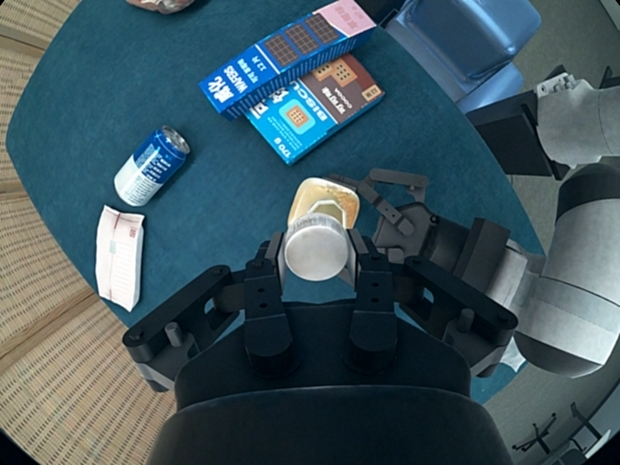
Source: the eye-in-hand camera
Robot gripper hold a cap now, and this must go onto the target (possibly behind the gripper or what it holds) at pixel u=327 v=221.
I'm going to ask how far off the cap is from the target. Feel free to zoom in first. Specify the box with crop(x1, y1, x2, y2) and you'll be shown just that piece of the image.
crop(250, 160, 380, 290)
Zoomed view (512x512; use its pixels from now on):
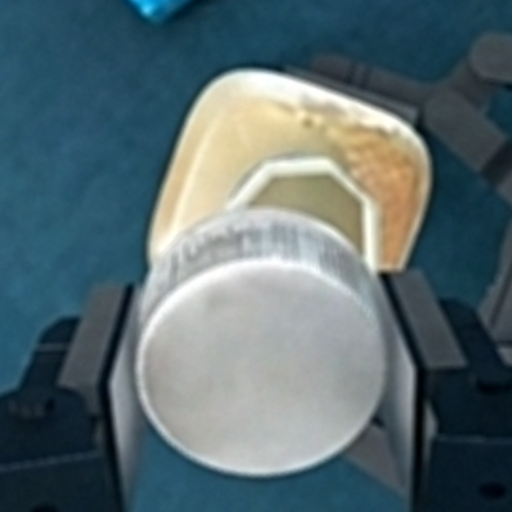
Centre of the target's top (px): (303, 243)
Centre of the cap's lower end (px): (259, 317)
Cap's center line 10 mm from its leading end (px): (260, 349)
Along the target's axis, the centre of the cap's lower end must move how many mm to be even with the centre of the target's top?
Can't tell exactly when looking along the axis: about 25 to 46 mm. A look from the side would help.
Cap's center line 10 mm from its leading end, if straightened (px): (261, 333)
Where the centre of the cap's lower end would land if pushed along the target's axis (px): (254, 271)
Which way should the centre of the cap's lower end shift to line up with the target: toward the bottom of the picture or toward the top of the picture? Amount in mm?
5 mm up
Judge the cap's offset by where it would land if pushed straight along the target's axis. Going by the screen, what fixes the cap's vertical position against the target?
Bring it higher
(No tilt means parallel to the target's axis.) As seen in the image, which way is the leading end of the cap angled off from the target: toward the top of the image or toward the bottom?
top
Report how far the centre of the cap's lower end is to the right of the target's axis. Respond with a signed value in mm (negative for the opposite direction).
-9
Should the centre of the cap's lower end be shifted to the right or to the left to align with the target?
Right
